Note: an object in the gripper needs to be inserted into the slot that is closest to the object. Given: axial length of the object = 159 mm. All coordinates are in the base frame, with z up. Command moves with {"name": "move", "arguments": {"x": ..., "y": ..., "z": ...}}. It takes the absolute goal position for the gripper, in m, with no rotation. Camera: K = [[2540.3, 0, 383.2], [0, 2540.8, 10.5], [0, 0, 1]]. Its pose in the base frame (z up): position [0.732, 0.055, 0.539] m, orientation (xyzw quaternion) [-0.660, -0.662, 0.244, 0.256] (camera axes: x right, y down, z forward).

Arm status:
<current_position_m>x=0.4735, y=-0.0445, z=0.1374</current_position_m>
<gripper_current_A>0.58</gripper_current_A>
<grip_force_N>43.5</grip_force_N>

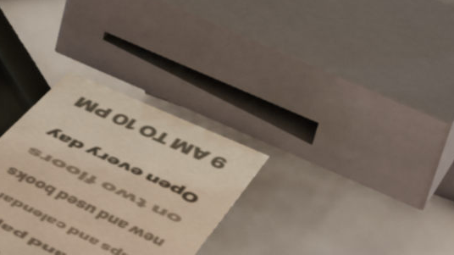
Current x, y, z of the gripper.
x=0.4735, y=-0.0445, z=0.1374
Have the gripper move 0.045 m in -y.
{"name": "move", "arguments": {"x": 0.4735, "y": -0.0895, "z": 0.1374}}
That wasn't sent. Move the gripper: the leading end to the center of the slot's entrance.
{"name": "move", "arguments": {"x": 0.4607, "y": -0.0355, "z": 0.1343}}
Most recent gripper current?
0.58 A
